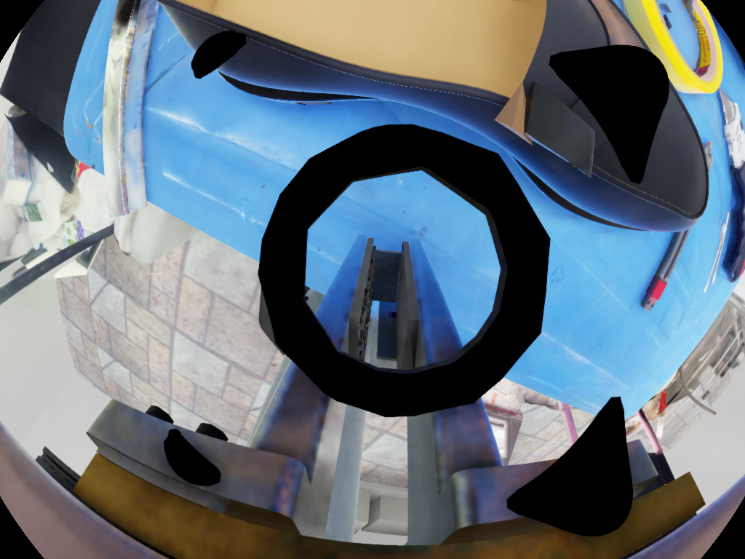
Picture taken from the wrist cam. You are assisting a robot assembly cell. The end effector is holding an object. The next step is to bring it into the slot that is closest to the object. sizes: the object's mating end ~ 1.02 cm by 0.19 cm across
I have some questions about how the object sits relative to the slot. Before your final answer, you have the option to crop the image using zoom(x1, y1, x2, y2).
zoom(310, 240, 430, 360)
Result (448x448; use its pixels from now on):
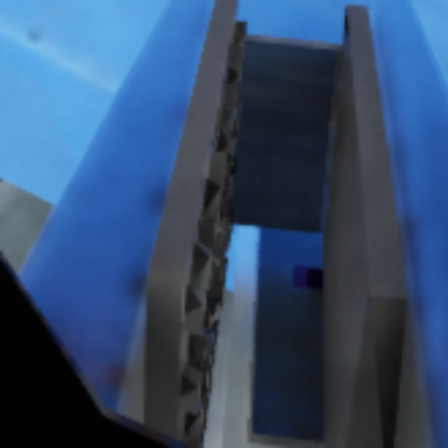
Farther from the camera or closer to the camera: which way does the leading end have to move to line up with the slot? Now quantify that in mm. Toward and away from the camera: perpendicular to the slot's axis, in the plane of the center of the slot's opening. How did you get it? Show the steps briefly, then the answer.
Leading end at (275, 229), slot at (363, 284)
Gap along the axis ≈ 2.1 mm
Pushed straight in, it lands at (271, 246)
Its miss has a component of 17.6 px farther from the camera
Scale that way ≈ 5.39 px/mm
Offset = 17.6 / 5.39 = 3.3 mm
Final answer: closer, 3.3 mm
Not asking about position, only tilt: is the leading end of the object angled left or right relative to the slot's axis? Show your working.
Leading end at (275, 229)
20 mm back along its center line: (293, 40)
If it were straight, that would be at (310, 41)
The difference has a component of 16.3 px left
At about 11.02 px/mm, that's 16.3 / 11.02 = 1.5 mm
Its tail end leans asin(1.5 / 20) = 4° that way, so its leading end points right
Final answer: right
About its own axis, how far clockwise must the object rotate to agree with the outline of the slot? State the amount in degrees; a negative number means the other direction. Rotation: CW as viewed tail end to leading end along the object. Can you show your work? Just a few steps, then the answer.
Across its leading end, its midline runs from (224, 223) to (326, 234)
Matched to the slot, that would run from (223, 225) to (326, 233)
So it's rolled about 3° clockwise
Final answer: -3
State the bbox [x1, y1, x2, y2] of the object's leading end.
[223, 221, 326, 236]
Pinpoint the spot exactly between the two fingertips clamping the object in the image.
(284, 113)
